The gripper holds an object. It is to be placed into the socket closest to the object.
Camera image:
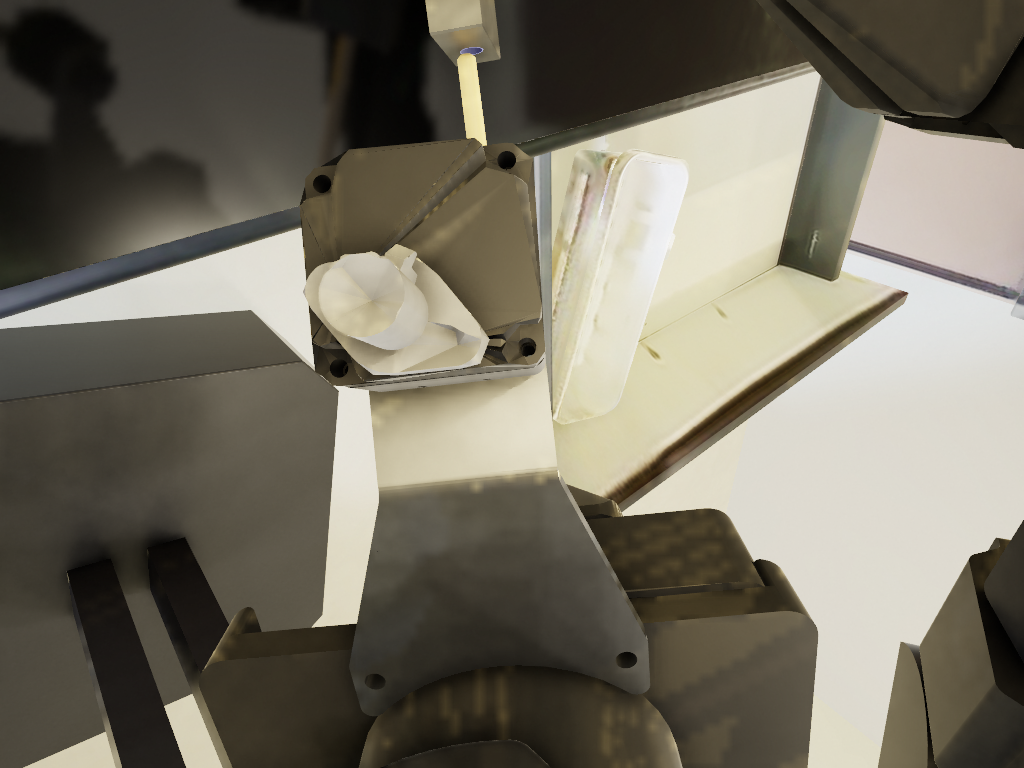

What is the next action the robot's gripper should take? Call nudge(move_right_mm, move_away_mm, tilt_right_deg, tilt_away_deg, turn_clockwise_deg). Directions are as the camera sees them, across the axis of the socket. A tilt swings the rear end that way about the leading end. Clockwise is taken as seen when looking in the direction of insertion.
nudge(1.8, 3.3, 0, 0, 0)
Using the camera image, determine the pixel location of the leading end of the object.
(465, 55)
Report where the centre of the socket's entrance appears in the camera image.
(471, 51)
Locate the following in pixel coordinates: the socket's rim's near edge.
(471, 47)
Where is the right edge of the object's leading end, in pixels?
(475, 54)
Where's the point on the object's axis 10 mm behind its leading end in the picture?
(470, 91)
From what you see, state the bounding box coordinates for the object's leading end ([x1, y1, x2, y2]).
[456, 52, 475, 58]
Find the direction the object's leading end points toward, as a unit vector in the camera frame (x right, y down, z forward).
[-0.12, -0.97, -0.20]
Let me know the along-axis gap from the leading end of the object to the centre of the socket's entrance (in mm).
1.9
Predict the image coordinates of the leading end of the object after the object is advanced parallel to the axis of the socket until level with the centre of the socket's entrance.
(465, 48)
